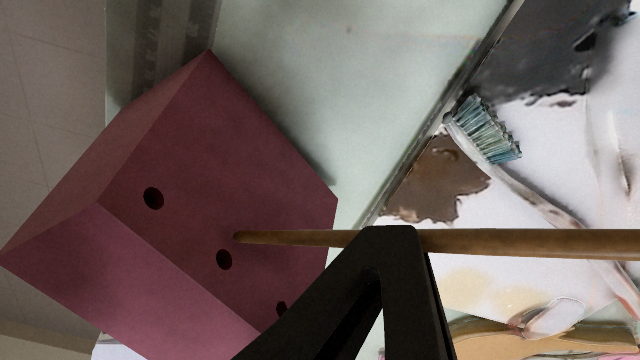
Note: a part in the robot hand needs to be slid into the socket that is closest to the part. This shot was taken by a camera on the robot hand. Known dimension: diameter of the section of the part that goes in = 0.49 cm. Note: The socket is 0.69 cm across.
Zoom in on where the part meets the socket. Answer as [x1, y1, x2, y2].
[180, 170, 310, 300]
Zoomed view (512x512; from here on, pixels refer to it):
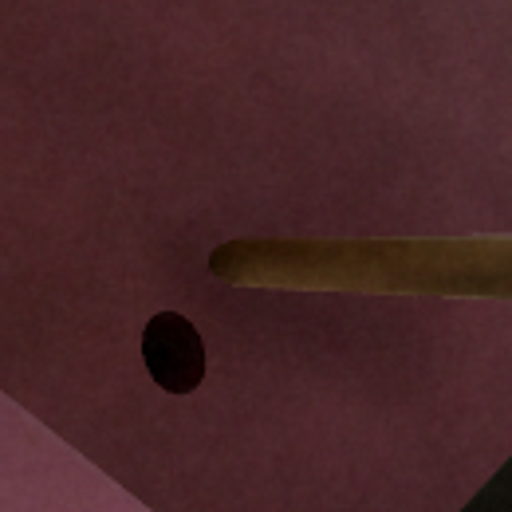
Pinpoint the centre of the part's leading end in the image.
[219, 261]
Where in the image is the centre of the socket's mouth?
[174, 352]
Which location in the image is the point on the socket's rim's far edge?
[202, 341]
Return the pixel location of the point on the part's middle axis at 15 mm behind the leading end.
[358, 264]
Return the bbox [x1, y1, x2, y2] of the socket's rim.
[142, 311, 205, 394]
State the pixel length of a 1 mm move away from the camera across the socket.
8.8
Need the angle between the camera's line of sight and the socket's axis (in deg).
46
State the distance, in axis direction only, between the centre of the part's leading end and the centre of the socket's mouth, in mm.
1.7
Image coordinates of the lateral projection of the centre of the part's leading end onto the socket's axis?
[189, 347]
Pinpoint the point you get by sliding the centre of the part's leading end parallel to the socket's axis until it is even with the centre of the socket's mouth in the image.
[205, 267]
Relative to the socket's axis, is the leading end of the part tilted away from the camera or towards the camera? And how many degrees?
5° away
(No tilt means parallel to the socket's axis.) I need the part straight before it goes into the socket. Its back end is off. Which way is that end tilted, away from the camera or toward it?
Toward the camera.
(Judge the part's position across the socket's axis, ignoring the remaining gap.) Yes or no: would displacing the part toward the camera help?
Yes
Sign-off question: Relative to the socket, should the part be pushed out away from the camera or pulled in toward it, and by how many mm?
In toward the camera, 6.8 mm
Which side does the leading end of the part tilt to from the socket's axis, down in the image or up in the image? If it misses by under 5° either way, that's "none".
Up
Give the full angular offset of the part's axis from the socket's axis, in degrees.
17
